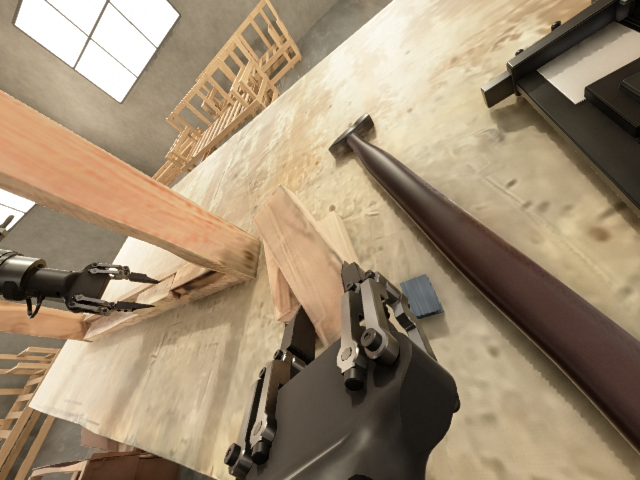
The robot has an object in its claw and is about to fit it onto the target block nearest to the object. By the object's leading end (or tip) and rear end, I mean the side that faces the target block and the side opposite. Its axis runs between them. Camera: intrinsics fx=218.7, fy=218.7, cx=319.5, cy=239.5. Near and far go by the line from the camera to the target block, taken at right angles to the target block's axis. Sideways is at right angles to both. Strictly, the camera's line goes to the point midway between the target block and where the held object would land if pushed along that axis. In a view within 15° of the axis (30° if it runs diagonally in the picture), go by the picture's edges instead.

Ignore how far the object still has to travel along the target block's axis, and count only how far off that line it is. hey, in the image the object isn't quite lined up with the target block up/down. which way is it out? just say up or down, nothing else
down

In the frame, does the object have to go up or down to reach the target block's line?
It has to go up in the frame.

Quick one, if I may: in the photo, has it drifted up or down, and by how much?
Down, 2.6 mm

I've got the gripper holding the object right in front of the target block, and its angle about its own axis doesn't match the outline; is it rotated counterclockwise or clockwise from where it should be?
It's rotated 14° counterclockwise from where it should be.

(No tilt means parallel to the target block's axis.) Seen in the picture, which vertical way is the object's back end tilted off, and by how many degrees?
Down, 9°

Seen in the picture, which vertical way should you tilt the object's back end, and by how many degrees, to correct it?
Up, 9°

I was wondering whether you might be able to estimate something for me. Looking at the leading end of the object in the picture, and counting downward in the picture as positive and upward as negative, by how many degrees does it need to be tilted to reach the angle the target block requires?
+9°

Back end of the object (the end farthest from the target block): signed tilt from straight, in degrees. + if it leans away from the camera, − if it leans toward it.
-12°

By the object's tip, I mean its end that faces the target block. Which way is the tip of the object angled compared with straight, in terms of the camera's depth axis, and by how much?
Away from the camera, 12°
